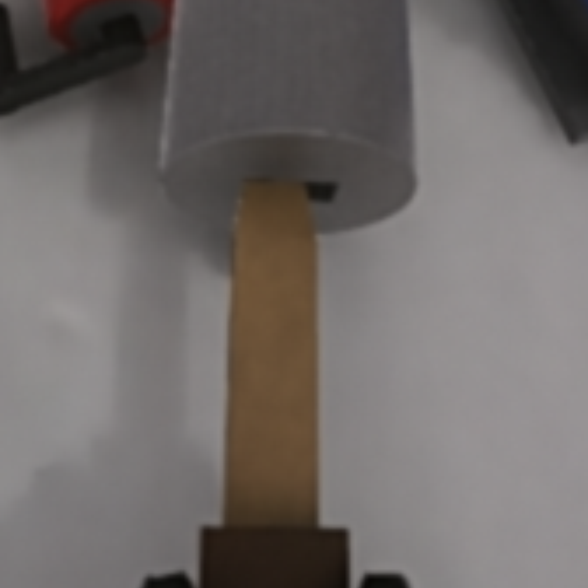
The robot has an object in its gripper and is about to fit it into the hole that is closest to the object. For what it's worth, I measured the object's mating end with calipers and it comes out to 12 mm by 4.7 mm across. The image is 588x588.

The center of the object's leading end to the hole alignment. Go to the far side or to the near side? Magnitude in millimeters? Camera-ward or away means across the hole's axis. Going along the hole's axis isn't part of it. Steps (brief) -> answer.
Leading end at (274, 182), hole at (288, 190)
Gap along the axis ≈ 2.2 mm
Pushed straight in, it lands at (274, 169)
Its miss has a component of 21.3 px to the near side
Scale that way ≈ 2.67 px/mm
Offset = 21.3 / 2.67 = 8.0 mm
Answer: far side, 8.0 mm

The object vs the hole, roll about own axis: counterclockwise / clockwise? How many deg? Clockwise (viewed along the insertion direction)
clockwise, 3°

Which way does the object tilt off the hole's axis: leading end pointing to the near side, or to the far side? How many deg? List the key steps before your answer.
Leading end at (274, 182)
30 mm back along its center line: (271, 397)
If it were straight, that would be at (269, 394)
The difference has a component of 4.0 px to the far side
At about 1.61 px/mm, that's 4.0 / 1.61 = 2.5 mm
Its rear end leans asin(2.5 / 30) = 5° that way, so its leading end points to the near side
Answer: near side, 5°
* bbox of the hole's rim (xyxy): [240, 178, 339, 202]
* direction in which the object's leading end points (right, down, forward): [0.01, -0.90, 0.45]
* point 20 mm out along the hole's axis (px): (287, 319)
